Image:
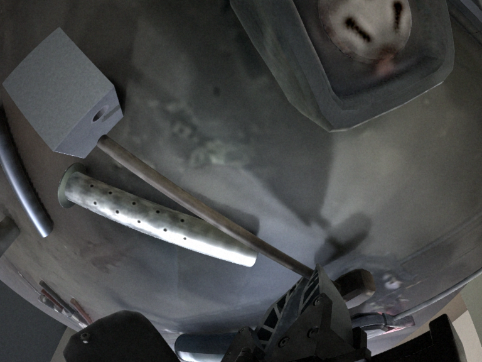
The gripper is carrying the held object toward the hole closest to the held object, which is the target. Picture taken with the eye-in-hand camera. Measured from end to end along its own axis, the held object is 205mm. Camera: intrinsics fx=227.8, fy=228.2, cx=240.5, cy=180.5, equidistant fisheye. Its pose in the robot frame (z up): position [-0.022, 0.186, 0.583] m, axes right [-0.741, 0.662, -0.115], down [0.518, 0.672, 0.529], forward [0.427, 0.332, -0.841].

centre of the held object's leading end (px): [100, 139]
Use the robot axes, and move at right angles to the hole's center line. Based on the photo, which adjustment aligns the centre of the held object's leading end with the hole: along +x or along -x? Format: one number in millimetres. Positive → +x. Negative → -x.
-11.3
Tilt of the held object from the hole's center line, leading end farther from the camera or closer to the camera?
farther
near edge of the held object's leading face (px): [98, 138]
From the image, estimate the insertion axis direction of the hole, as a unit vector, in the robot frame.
[0.00, -1.00, 0.00]
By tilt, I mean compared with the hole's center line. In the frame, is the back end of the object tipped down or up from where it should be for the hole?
up
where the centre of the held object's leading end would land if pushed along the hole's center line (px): [91, 129]
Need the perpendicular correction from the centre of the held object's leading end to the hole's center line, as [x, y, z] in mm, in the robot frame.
[-11.3, 0.0, 0.1]
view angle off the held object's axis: 71 degrees
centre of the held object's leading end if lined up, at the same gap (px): [109, 124]
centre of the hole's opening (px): [99, 114]
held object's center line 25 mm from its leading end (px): [139, 167]
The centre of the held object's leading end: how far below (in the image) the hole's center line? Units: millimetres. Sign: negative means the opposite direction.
8.3
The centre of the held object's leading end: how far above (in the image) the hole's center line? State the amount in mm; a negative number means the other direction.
-8.3
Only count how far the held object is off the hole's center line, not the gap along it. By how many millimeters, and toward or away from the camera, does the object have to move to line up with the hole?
7.7 mm toward the camera.
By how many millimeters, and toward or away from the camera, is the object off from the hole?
7.7 mm away from the camera.
